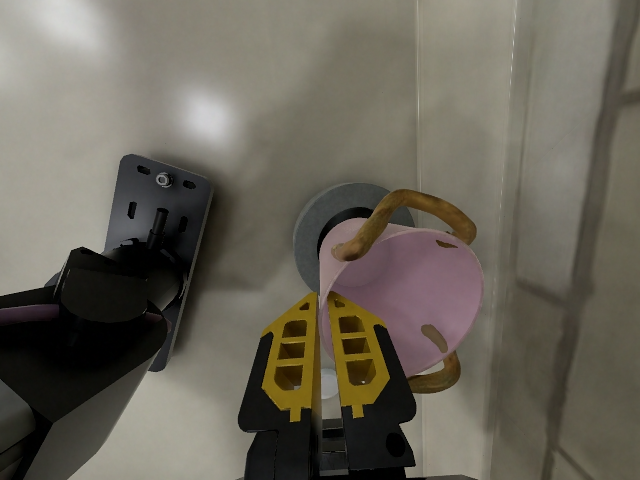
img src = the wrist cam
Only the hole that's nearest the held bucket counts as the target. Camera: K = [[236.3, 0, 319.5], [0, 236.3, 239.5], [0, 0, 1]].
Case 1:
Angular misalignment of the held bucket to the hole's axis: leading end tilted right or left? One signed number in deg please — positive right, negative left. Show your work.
Leading end at [356, 254]
50 mm back along its center line: [377, 279]
If it were straight, that would be at [375, 274]
The difference has a component of 1.9 px right
At about 1.31 px/mm, that's 1.9 / 1.31 = 1.5 mm
Its back end leans asin(1.5 / 50) = 2° that way, so its leading end points left
So: -2
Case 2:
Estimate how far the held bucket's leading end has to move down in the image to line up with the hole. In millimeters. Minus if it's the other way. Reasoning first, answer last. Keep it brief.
Leading end at [356, 254], hole at [357, 247]
Gap along the axis ≈ 5.8 mm
Pushed straight in, it lands at [354, 252]
Its miss has a component of 4.3 px down in the image
Scale that way ≈ 1.0 px/mm
Offset = 4.3 / 1.0 = 4.3 mm
So: -4.3
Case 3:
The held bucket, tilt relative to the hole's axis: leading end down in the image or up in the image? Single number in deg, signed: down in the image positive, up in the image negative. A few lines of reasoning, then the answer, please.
Leading end at [356, 254]
50 mm back along its center line: [377, 279]
If it were straight, that would be at [375, 274]
The difference has a component of 5.2 px down in the image
At about 1.27 px/mm, that's 5.2 / 1.27 = 4.1 mm
Its back end leans asin(4.1 / 50) = 5° that way, so its leading end points up in the image
So: -5
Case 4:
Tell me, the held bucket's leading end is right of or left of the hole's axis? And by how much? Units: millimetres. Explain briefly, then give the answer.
Leading end at [356, 254], hole at [357, 247]
Gap along the axis ≈ 5.8 mm
Pushed straight in, it lands at [354, 252]
Its miss has a component of 2.9 px left
Scale that way ≈ 1.01 px/mm
Offset = 2.9 / 1.01 = 2.9 mm
So: 2.9 mm left
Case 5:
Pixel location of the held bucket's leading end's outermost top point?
[358, 217]
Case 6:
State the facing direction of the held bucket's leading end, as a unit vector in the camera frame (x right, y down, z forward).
[-0.17, -0.32, 0.93]
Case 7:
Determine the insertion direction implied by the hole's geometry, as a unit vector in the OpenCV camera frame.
[-0.14, -0.24, 0.96]
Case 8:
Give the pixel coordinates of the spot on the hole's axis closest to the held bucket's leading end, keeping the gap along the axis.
[359, 249]
